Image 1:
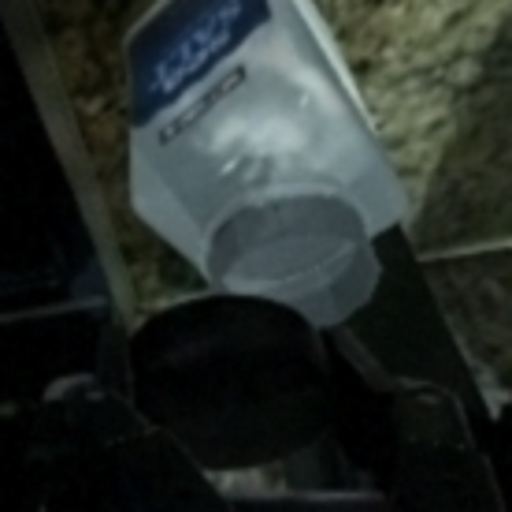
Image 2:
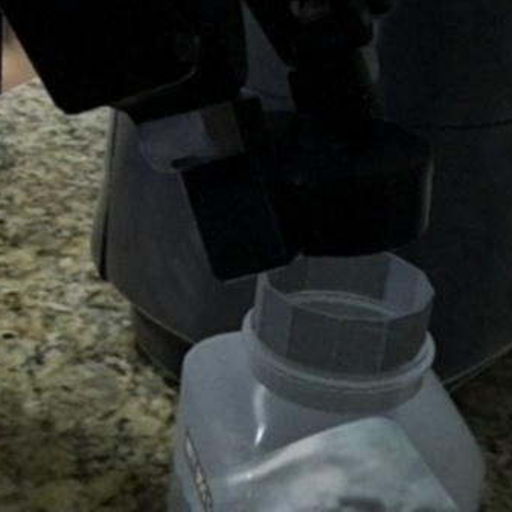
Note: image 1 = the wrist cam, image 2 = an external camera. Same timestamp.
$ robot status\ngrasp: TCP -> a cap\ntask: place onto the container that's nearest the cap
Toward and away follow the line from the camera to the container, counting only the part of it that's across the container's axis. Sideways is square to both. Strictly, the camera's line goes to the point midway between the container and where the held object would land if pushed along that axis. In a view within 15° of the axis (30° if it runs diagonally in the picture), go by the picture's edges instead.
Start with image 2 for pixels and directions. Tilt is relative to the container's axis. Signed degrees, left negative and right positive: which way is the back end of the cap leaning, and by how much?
-4°
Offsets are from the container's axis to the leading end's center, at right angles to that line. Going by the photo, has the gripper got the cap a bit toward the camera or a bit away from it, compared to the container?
A bit toward the camera, 24.3 mm.
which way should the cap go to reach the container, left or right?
right
